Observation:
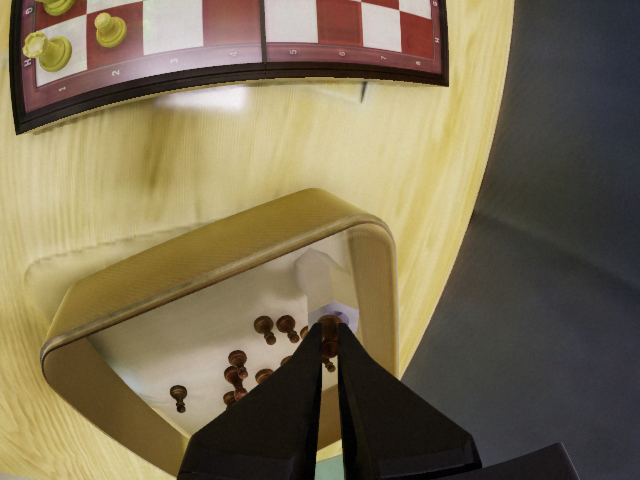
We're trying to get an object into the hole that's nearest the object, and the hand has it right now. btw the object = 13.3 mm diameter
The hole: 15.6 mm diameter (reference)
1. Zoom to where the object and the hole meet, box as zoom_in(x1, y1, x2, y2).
zoom_in(270, 270, 390, 390)
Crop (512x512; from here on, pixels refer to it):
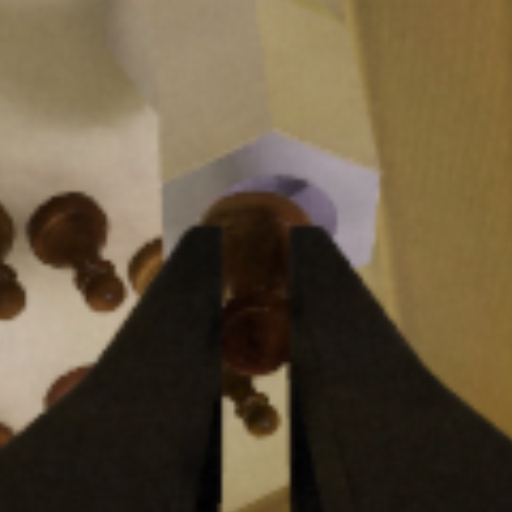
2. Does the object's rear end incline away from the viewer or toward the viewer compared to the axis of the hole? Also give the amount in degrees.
12° toward
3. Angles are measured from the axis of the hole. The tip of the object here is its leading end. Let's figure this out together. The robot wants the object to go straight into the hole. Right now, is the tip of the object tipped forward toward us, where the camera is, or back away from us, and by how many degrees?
Back away from us, 12 degrees.
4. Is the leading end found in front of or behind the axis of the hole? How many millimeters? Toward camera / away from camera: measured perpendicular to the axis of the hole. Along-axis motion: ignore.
8.2 mm in front
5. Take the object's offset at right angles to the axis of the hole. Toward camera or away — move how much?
8.2 mm away from the camera.
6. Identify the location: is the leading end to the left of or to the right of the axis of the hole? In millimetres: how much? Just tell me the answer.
1.9 mm left
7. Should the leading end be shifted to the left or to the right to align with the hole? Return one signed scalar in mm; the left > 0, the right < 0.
-1.9
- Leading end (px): [254, 241]
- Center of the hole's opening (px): [270, 225]
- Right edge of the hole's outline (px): [337, 217]
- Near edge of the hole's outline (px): [264, 175]
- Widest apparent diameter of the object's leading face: 126 px
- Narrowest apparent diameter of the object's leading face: 105 px
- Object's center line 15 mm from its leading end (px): [254, 326]
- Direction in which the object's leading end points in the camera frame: [0.03, -0.27, 0.96]
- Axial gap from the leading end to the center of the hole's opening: 10.5 mm
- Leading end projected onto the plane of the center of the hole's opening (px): [247, 175]
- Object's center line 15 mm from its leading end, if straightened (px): [265, 350]
